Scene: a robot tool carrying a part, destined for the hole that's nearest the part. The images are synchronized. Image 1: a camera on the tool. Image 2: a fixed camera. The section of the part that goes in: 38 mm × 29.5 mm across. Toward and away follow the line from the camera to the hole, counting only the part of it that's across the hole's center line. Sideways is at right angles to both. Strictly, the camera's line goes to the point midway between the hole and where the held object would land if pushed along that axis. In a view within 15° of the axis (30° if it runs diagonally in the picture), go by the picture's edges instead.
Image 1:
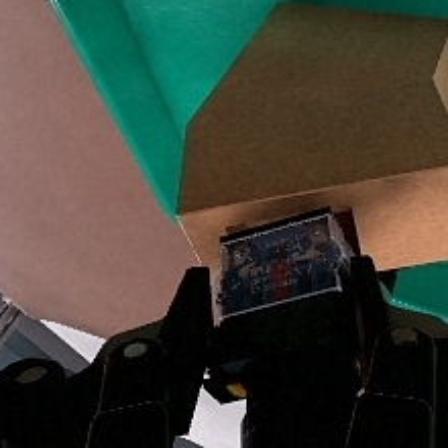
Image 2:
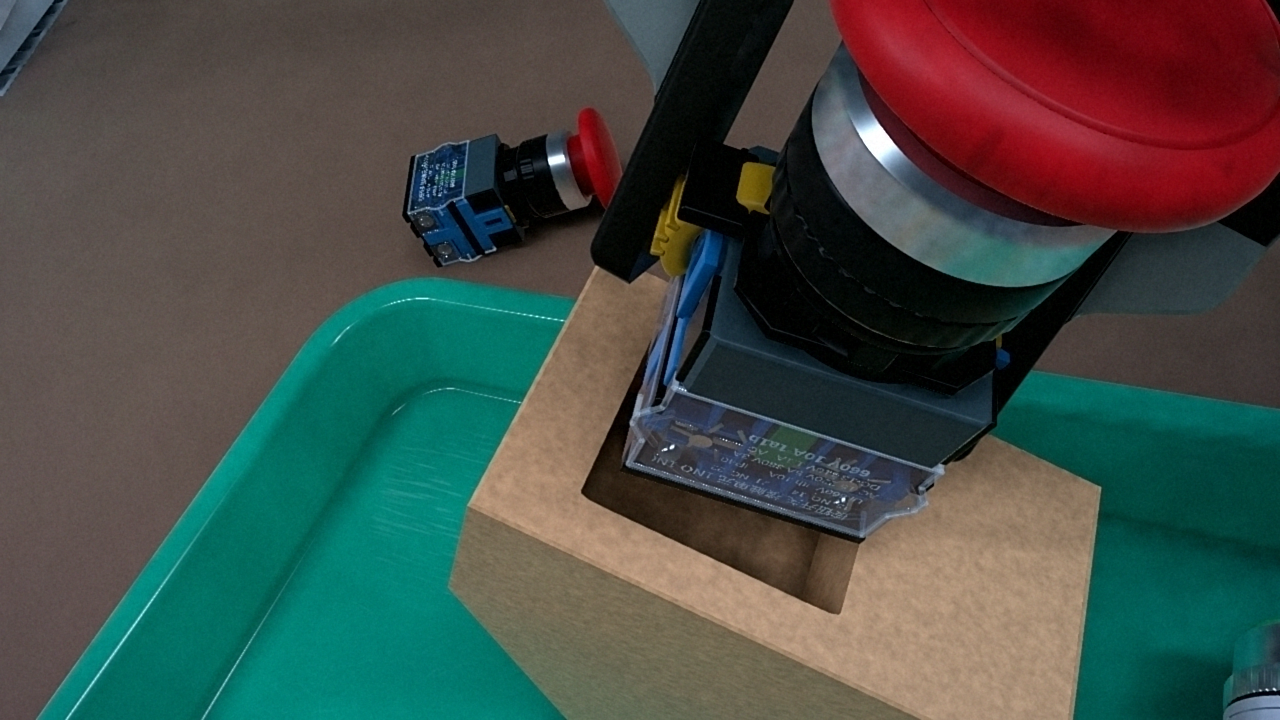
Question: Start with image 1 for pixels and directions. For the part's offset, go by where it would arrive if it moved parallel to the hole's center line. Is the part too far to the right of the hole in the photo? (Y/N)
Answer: N

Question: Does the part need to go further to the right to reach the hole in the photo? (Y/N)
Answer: Y

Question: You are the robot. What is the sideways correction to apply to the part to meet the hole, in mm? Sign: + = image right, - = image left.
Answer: +2.0 mm

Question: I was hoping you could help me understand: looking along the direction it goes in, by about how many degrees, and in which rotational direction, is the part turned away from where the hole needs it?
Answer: 9° counterclockwise

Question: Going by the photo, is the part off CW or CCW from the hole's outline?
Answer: It's off 9° CCW.

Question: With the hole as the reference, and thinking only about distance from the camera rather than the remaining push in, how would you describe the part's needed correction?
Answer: Further from the camera

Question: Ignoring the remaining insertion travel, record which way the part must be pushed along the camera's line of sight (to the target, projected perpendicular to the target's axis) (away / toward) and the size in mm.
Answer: Away, 5.1 mm

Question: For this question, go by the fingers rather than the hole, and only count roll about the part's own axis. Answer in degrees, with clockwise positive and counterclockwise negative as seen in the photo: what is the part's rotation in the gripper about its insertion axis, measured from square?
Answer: -16°
